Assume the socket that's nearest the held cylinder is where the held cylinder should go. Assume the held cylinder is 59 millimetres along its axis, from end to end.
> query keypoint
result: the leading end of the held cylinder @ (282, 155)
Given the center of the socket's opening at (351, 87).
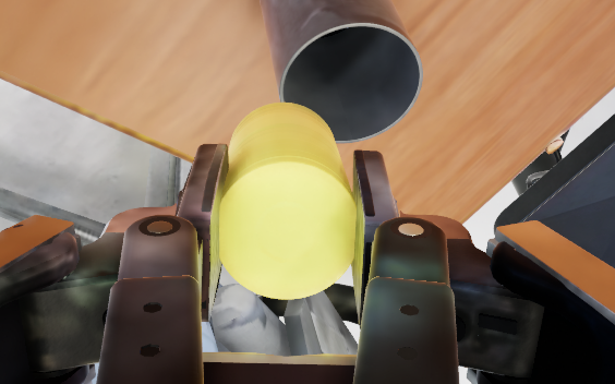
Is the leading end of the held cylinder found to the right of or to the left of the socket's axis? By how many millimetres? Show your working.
Leading end at (282, 155), socket at (351, 87)
Gap along the axis ≈ 25.7 mm
Pushed straight in, it lands at (271, 99)
Its miss has a component of 81.0 px left
Scale that way ≈ 3.35 px/mm
Offset = 81.0 / 3.35 = 24.2 mm
Answer: 24.2 mm left
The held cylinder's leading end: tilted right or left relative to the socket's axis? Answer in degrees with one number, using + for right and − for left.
0
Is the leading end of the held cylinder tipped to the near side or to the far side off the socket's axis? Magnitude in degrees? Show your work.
If it were straight, the held cylinder would be seen about 41° from end-on
It's seen about 15° from end-on
Its rear end leans 41 - 15 = 26° to the near side, so its leading end points to the far side
Answer: 26 degrees to the far side
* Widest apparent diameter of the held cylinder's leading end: 108 px
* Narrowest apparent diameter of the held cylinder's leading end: 104 px
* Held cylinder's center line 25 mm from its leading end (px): (284, 182)
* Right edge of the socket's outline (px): (419, 68)
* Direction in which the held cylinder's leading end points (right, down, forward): [-0.04, -0.28, 0.96]
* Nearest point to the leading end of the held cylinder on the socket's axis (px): (370, 140)
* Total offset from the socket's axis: 24.4 mm
